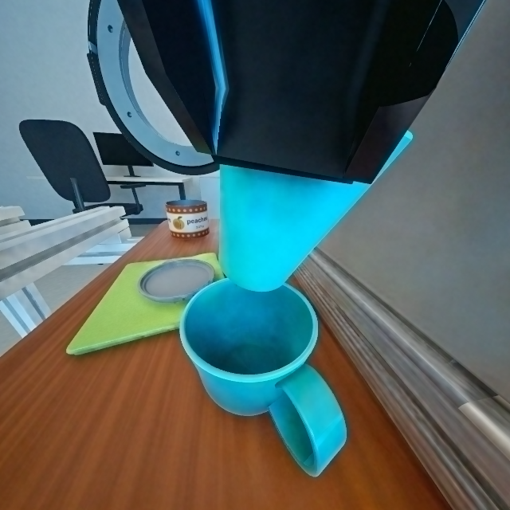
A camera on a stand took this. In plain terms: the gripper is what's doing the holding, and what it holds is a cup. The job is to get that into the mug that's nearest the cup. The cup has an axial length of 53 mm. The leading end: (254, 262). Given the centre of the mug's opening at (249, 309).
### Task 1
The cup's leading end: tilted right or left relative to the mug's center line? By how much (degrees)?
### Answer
left, 13.7°
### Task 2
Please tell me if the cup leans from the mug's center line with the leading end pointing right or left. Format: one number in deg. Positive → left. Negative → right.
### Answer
13.7
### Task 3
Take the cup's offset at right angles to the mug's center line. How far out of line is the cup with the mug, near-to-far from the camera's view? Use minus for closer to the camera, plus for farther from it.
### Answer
+5.7 mm
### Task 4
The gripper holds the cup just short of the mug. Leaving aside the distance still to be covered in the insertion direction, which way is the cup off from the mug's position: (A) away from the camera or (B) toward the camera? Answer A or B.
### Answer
A
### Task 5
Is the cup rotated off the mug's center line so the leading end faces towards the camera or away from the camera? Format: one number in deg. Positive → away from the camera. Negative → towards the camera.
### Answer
17.4
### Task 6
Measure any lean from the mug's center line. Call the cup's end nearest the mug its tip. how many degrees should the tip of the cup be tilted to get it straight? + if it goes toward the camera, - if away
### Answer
+17.4°
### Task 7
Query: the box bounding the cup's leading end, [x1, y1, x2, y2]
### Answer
[218, 239, 287, 293]
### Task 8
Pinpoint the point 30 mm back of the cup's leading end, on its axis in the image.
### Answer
(279, 197)
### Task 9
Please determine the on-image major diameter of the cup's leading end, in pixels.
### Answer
71 px
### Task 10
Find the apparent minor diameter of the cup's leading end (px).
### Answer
50 px
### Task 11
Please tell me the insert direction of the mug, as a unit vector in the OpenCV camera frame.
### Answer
[-0.03, 0.90, 0.43]
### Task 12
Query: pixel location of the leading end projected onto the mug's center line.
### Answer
(250, 269)
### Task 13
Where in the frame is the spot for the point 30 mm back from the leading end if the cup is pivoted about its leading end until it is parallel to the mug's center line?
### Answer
(256, 187)
